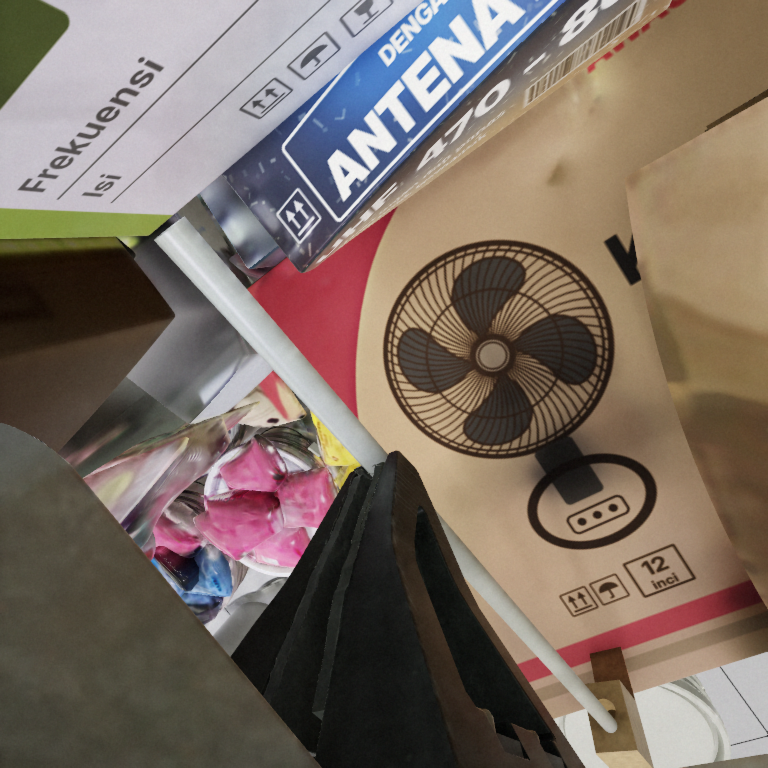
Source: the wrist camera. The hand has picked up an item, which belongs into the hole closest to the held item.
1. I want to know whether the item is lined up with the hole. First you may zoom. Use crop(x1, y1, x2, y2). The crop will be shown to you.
crop(550, 658, 660, 768)
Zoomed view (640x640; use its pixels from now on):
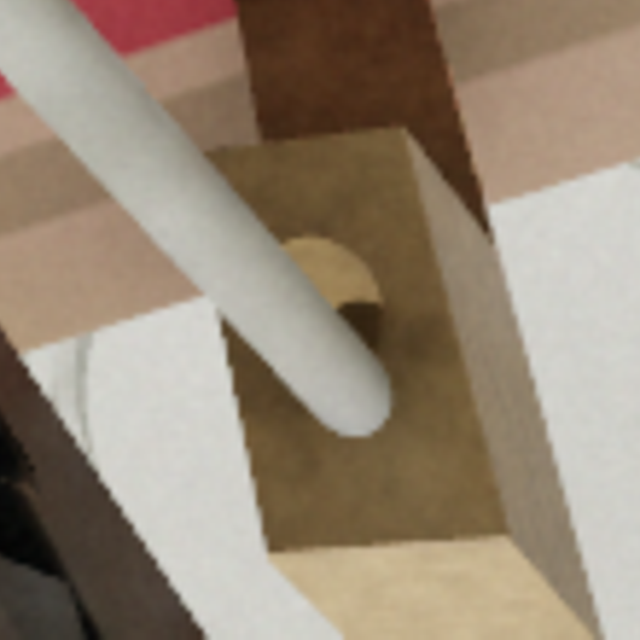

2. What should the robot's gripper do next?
Tilt the item's rear end 3° up in the image, pivoting on its leading end. Move the item 6.9 mm up in the image. Then slide it straight in.

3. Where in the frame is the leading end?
(346, 386)

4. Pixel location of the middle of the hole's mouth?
(319, 304)

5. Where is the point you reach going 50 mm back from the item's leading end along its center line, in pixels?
(168, 185)

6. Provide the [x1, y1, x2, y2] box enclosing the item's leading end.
[302, 337, 391, 436]

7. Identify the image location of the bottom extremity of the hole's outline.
(343, 374)

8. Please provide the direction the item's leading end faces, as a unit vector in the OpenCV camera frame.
[0.52, 0.68, 0.51]

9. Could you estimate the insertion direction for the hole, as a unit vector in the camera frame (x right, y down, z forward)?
[0.54, 0.70, 0.46]

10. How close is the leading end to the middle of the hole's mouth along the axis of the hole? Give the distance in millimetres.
1.4 mm

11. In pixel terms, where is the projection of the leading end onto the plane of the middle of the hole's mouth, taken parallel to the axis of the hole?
(351, 392)

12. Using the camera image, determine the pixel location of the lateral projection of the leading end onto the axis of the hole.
(314, 298)
